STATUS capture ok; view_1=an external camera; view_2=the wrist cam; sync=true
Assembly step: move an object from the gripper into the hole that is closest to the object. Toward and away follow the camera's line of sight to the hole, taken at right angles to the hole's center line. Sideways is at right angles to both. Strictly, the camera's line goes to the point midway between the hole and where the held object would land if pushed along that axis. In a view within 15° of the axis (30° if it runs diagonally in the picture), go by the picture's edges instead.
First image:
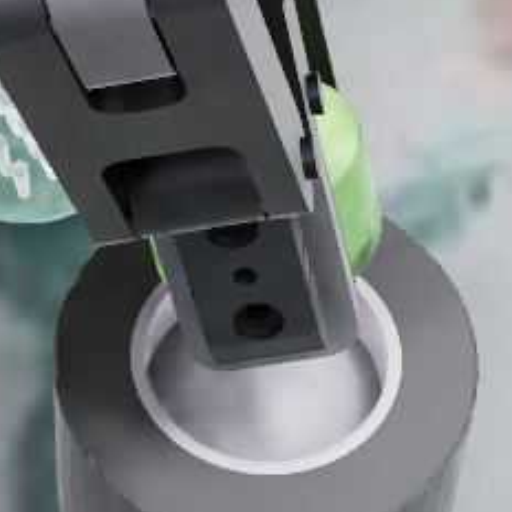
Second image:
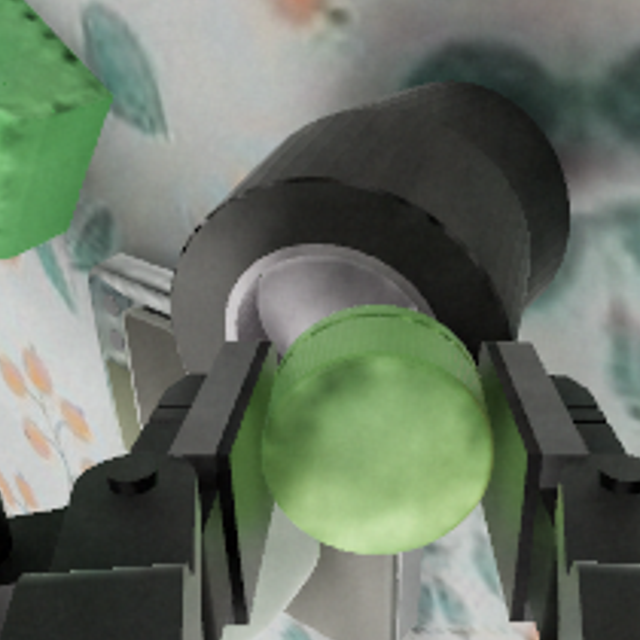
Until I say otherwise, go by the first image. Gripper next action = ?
Tilt the object's rear end 13° right and 13° closer to the camera, pivoting on its leading end. Move the object 0.001 m right and 0.010 m closer to the camera. Then slide it straight in.
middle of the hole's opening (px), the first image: [266, 355]
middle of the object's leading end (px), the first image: [267, 237]
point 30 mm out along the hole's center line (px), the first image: [276, 230]
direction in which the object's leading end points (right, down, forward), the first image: [0.19, 0.73, 0.66]
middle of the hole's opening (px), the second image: [331, 347]
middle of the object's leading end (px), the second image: [376, 404]
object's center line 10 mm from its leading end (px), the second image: [377, 437]
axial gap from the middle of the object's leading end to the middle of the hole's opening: 0.013 m
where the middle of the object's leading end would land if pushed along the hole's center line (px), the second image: [396, 354]
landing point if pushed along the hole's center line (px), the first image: [263, 289]
